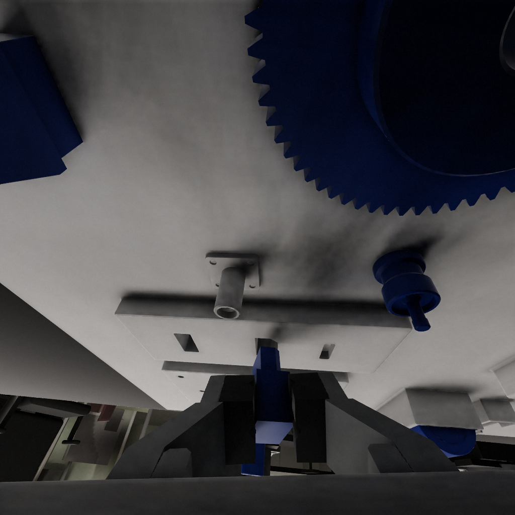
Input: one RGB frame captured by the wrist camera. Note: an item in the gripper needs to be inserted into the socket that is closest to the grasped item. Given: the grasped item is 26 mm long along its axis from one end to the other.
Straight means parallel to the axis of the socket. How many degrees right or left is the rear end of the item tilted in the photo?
5° right.
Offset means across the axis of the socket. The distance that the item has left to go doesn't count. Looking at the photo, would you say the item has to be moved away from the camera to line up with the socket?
Yes
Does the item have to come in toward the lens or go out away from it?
out
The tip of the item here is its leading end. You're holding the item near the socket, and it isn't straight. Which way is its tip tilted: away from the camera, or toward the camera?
away
